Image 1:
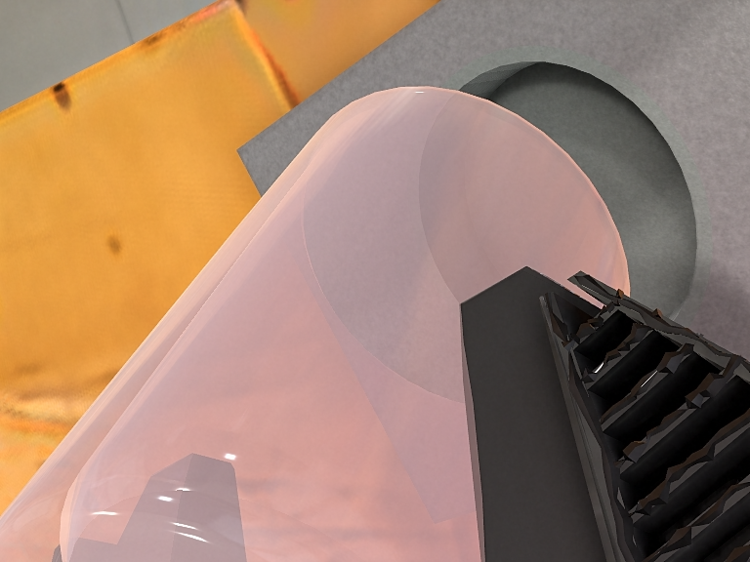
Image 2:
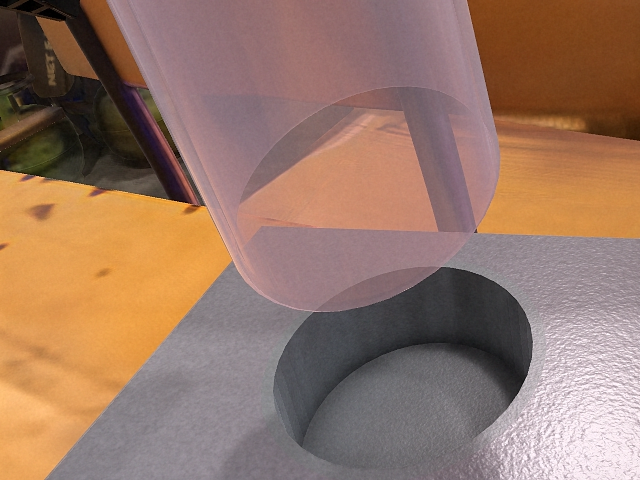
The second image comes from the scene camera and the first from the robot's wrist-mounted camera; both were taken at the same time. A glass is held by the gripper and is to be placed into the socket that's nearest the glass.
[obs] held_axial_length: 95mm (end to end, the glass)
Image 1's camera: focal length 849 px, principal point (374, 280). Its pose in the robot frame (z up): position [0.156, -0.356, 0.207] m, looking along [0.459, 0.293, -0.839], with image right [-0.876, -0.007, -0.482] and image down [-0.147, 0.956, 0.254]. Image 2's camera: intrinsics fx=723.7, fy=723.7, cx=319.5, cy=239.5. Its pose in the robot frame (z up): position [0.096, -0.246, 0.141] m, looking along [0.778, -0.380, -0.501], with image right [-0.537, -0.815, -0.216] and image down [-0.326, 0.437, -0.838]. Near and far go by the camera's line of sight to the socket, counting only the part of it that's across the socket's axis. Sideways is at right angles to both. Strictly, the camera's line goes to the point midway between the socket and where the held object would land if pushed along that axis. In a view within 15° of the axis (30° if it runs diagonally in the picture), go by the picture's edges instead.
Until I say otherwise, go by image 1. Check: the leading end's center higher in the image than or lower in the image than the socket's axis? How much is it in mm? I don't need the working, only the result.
Higher, 2.3 mm
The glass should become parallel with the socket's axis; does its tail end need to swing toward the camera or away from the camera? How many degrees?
Away, 2 degrees
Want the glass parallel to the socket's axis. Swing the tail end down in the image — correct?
No
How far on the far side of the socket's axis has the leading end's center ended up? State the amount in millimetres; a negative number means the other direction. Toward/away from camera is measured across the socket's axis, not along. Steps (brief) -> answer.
Image 1: leading end at (455, 261), socket at (547, 220)
Image 2: leading end at (360, 185), socket at (400, 351)
Let g be the gap along the axis, d the offset away from image 1's camera, and s the offset downward in image 1
s ≈ -2.3 mm
In image 1 it looks 17.3 mm out along the axis: 0.36 g + 0.93 d + 0.02 s = 17.3
In image 2 it looks 34.9 mm out along the axis: 0.77 g + 0.24 d - 0.59 s = 34.9
Solving: g = 42.9 mm, d = 2.0 mm
=> 2.0
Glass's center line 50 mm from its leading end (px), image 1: (371, 439)
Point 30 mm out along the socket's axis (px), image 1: (497, 251)
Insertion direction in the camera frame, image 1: [0.48, -0.25, 0.84]
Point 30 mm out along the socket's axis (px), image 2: (378, 244)
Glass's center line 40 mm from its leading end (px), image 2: (306, 19)
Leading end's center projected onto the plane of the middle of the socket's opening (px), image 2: (394, 344)
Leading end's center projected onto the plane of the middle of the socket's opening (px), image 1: (534, 215)
